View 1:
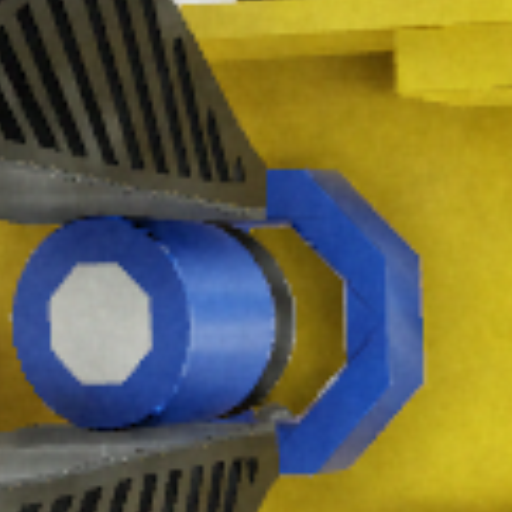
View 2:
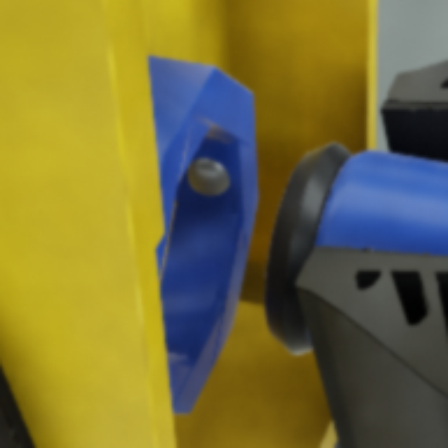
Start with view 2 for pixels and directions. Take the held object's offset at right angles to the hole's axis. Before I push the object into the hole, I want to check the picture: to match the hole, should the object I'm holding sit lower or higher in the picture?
lower
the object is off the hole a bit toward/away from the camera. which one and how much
toward, 3 mm
